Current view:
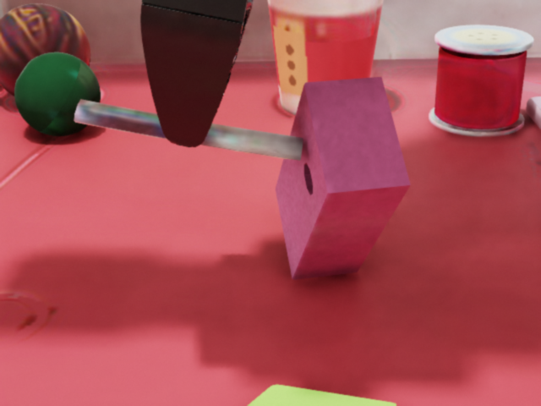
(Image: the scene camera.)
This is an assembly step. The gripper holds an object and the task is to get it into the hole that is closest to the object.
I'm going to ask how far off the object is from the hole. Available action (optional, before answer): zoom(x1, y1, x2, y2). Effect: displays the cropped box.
zoom(180, 70, 340, 230)
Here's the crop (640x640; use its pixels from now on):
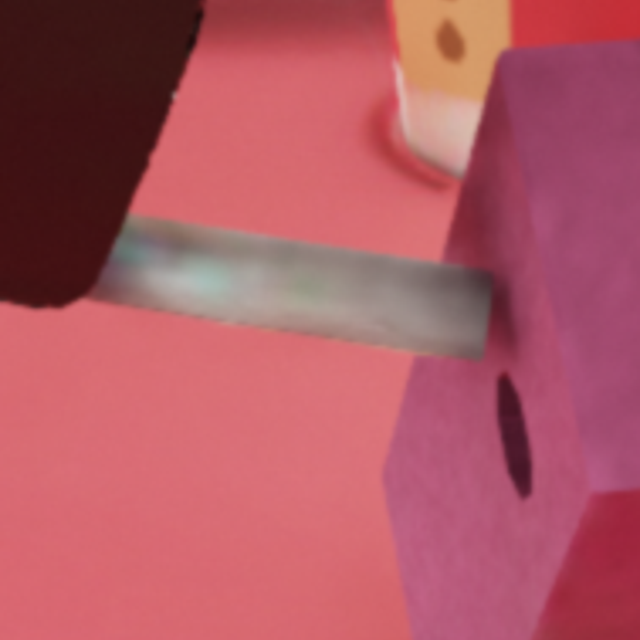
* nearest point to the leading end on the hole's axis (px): (495, 437)
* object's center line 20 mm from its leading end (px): (241, 274)
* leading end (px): (487, 317)
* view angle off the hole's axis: 77 degrees
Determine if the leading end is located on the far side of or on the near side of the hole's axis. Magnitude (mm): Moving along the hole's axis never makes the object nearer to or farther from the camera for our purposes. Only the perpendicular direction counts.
1.2 mm to the near side
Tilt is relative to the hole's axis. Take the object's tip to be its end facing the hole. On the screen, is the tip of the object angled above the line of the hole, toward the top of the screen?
No
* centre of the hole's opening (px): (513, 435)
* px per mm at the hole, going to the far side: 2.8
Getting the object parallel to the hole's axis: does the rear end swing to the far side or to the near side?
near side
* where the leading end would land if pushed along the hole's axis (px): (506, 315)
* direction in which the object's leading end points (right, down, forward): [0.99, 0.17, 0.02]
